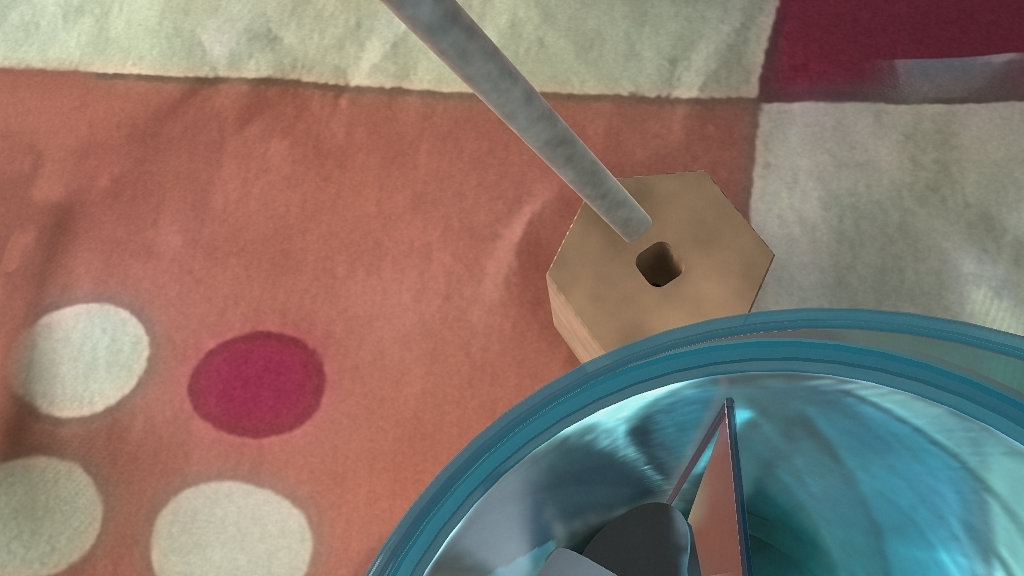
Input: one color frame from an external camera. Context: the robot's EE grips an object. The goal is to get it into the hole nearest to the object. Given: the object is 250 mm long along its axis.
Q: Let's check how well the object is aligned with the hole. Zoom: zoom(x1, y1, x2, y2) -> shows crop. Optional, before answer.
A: zoom(550, 160, 740, 350)
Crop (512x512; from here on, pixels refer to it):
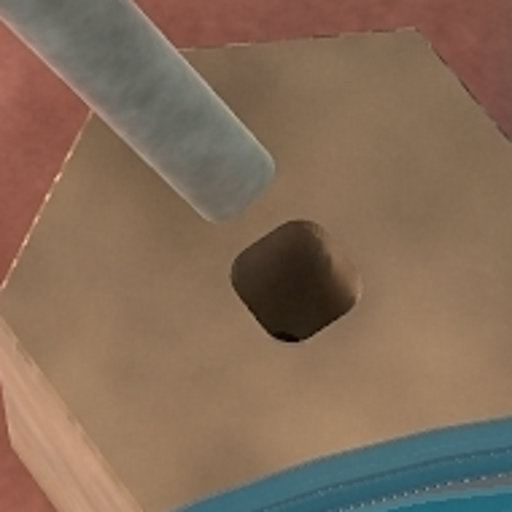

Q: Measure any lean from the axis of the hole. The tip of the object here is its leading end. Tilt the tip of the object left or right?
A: Left

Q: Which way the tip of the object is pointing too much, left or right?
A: It points too much to the right.

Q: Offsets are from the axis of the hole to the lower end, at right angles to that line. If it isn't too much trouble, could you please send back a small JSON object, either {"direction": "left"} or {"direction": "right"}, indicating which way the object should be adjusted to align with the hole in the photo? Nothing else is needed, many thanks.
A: {"direction": "right"}

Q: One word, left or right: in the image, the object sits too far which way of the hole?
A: left

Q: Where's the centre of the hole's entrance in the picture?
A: [296, 280]

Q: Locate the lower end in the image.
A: [228, 176]

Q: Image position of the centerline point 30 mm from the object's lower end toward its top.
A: [77, 18]

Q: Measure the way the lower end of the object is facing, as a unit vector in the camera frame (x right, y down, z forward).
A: [0.44, 0.29, 0.85]

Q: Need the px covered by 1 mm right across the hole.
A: 12.1

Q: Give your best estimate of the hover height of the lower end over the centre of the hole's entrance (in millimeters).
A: 21.4 mm

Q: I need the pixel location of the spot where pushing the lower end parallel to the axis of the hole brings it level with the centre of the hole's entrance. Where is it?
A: [218, 272]
